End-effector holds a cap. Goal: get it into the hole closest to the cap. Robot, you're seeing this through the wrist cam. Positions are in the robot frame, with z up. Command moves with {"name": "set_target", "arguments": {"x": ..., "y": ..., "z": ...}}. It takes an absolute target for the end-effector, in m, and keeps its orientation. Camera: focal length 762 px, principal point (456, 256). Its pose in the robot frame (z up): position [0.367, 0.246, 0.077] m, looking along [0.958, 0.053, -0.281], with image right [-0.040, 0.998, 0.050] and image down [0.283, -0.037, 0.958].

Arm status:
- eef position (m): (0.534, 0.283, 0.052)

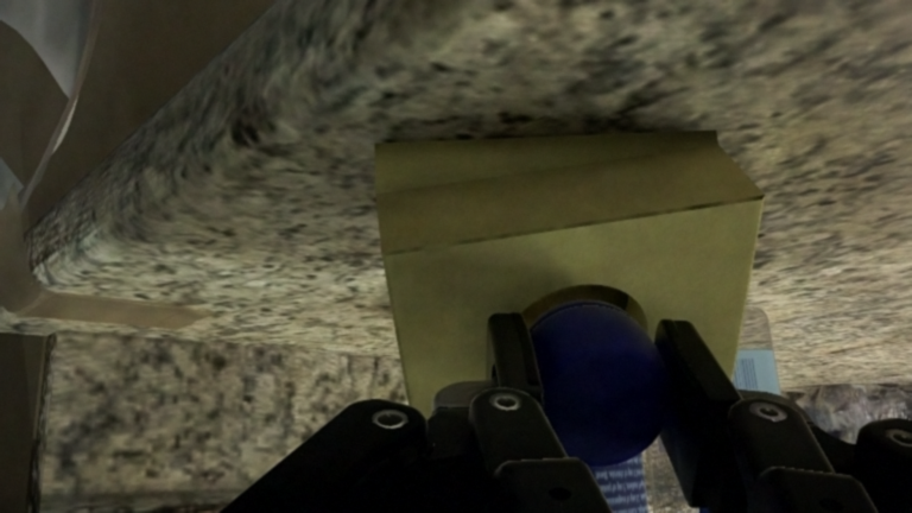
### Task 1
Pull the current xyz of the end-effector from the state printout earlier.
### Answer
(0.534, 0.283, 0.052)
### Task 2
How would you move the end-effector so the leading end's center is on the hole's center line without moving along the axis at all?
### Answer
{"name": "set_target", "arguments": {"x": 0.534, "y": 0.283, "z": 0.052}}
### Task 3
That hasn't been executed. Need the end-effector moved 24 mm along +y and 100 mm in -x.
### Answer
{"name": "set_target", "arguments": {"x": 0.434, "y": 0.307, "z": 0.052}}
